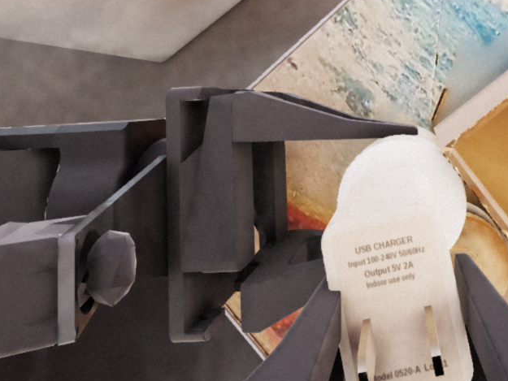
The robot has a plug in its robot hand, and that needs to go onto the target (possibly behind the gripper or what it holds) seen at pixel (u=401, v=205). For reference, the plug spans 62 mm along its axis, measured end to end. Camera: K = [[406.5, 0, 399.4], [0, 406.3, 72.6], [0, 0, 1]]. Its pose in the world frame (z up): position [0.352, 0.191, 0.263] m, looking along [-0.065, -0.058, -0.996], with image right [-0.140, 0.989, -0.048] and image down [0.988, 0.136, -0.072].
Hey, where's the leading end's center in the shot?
[396, 233]
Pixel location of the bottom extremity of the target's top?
[401, 272]
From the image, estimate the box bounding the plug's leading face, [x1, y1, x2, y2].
[345, 164, 448, 304]
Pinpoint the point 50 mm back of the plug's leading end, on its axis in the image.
[396, 313]
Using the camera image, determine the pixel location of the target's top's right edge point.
[466, 205]
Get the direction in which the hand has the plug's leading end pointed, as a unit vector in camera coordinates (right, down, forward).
[-0.01, 0.08, 1.00]
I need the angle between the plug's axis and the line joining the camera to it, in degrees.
17 deg
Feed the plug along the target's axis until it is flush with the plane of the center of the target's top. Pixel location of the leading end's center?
[400, 211]
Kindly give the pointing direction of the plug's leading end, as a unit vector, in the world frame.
[0.01, -0.06, -1.00]
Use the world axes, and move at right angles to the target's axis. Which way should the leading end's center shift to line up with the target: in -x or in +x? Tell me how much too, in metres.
-x, 0.0023 m
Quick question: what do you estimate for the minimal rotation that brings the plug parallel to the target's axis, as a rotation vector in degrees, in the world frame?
[3, 1, 0]
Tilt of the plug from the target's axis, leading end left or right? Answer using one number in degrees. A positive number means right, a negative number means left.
-3
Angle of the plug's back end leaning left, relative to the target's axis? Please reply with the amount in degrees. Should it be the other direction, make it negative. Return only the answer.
-3
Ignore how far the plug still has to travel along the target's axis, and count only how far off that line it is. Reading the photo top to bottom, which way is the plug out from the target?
Toward the bottom
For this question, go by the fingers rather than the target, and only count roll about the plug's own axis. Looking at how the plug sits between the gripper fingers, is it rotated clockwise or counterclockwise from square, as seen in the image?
Counterclockwise
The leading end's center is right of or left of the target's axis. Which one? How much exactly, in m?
left, 0.0003 m
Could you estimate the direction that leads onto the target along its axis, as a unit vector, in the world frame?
[0.00, 0.00, -1.00]
